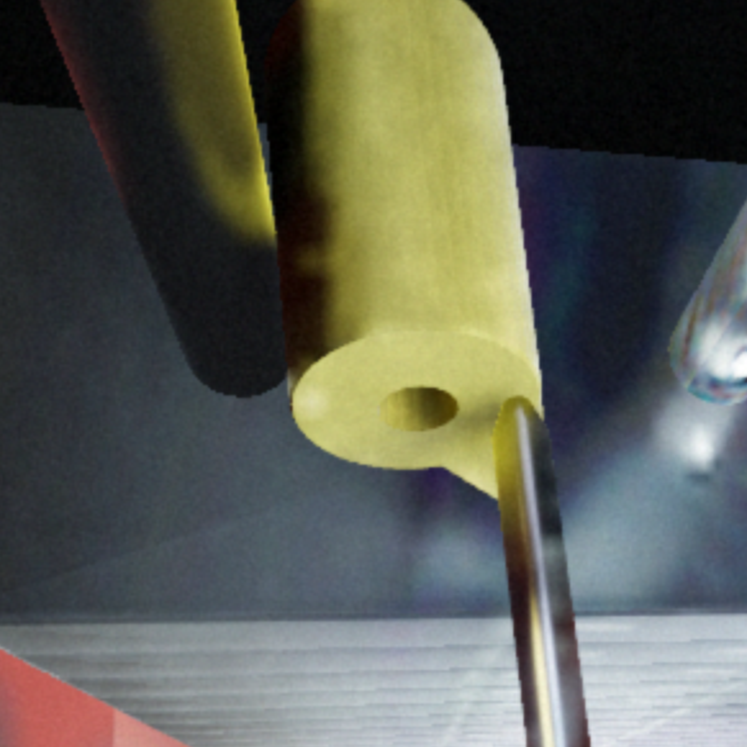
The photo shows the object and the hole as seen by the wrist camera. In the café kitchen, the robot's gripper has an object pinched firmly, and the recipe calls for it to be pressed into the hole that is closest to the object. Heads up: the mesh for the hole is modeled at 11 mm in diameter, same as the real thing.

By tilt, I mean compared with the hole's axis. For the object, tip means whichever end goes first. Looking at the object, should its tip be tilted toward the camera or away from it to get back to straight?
toward

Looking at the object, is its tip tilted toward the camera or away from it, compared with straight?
away

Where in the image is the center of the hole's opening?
(418, 409)

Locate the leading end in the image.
(516, 405)

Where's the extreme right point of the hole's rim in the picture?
(458, 405)

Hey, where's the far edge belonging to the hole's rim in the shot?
(423, 431)

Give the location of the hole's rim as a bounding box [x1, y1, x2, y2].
[376, 385, 458, 431]

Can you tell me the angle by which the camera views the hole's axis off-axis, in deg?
59

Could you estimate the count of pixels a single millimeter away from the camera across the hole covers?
4.1

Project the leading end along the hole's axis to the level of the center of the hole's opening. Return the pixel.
(515, 397)

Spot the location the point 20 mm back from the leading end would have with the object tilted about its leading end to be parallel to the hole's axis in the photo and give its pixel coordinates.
(533, 545)
